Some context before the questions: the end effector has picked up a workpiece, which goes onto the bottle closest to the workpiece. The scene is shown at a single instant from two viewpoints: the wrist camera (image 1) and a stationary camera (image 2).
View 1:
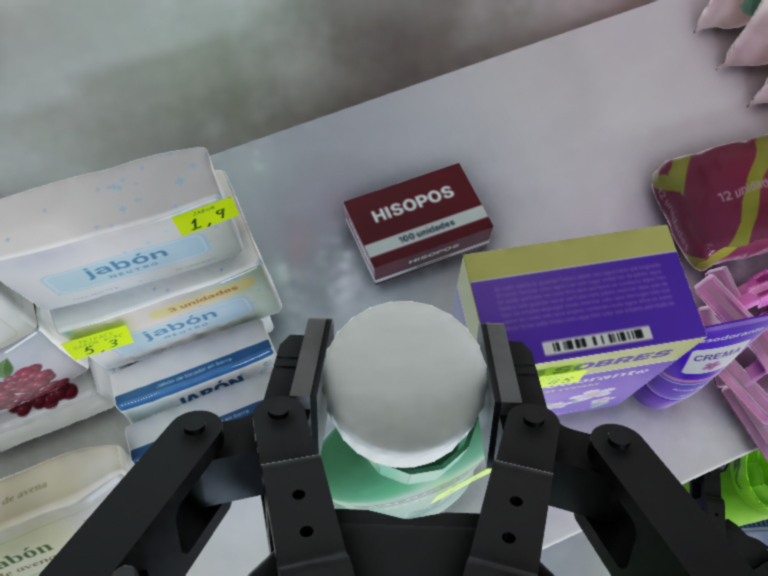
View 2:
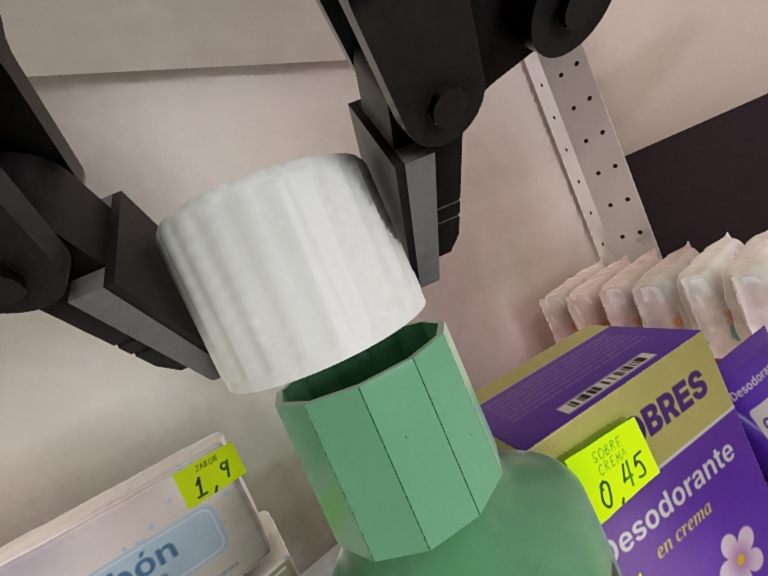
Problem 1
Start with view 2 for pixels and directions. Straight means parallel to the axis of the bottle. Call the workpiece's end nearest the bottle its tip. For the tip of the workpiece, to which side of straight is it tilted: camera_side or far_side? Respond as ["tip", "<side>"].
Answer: ["tip", "far_side"]

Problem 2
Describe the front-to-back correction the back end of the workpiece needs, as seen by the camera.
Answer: Leaning away from the camera

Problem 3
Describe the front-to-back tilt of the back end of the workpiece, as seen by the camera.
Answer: Leaning toward the camera

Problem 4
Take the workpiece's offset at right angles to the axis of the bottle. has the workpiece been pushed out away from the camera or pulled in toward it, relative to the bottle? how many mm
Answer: pushed out away from the camera, 3.5 mm

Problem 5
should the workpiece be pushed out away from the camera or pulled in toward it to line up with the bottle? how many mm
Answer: pulled in toward the camera, 3.5 mm

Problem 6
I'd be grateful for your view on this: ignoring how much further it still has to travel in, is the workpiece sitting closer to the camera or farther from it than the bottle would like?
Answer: farther

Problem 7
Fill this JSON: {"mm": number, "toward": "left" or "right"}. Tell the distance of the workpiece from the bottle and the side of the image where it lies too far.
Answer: {"mm": 4.2, "toward": "left"}

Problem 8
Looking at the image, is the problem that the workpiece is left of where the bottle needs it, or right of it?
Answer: It's left of it.
